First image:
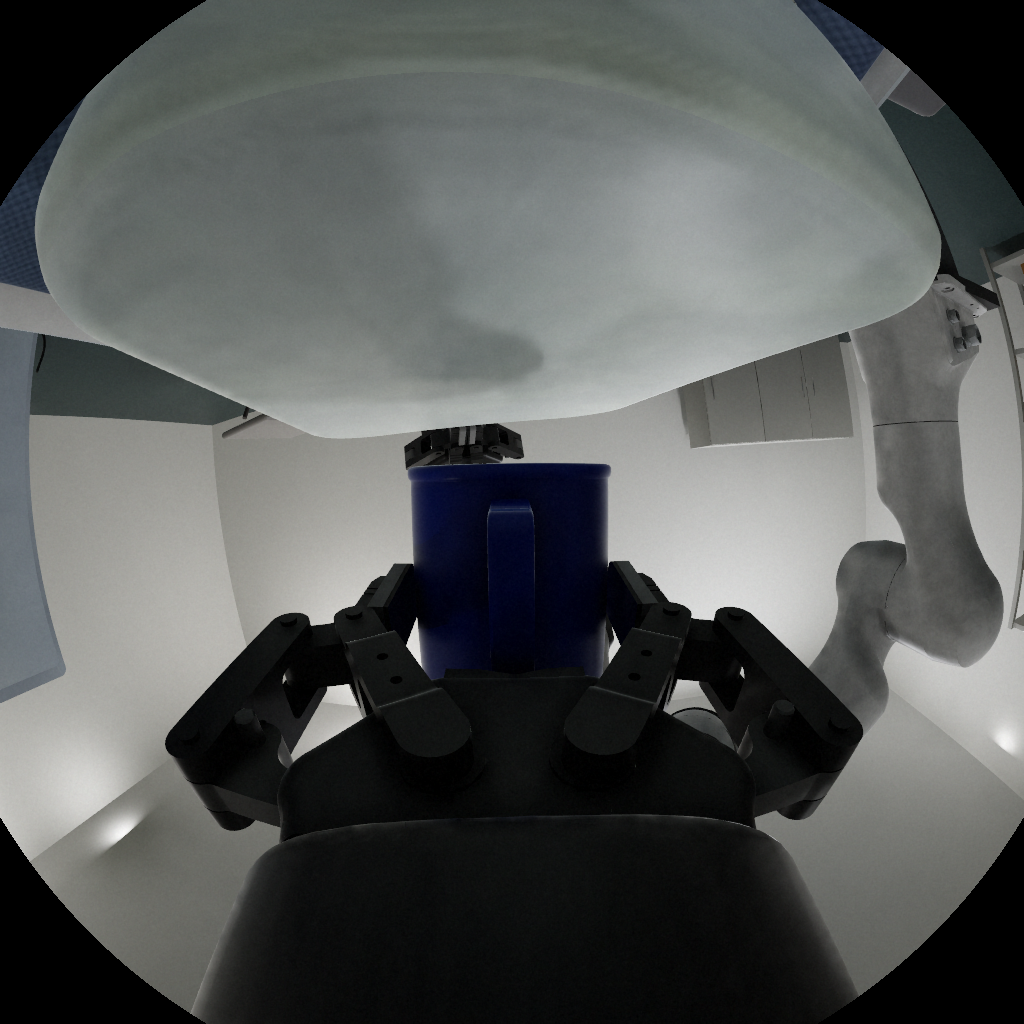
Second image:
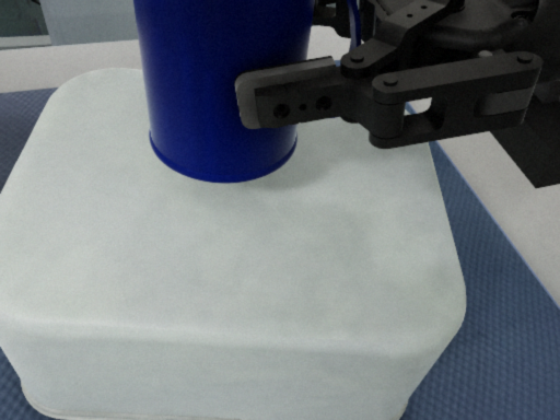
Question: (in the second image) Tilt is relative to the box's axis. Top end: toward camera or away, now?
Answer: away

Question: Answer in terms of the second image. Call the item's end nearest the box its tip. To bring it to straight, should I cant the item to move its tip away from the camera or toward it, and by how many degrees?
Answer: Tip away from the camera, 5°

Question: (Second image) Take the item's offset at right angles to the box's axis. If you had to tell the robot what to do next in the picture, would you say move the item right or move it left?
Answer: I'd say move it right.

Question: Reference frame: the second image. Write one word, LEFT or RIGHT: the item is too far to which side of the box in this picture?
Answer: LEFT

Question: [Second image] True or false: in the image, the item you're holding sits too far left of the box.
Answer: True
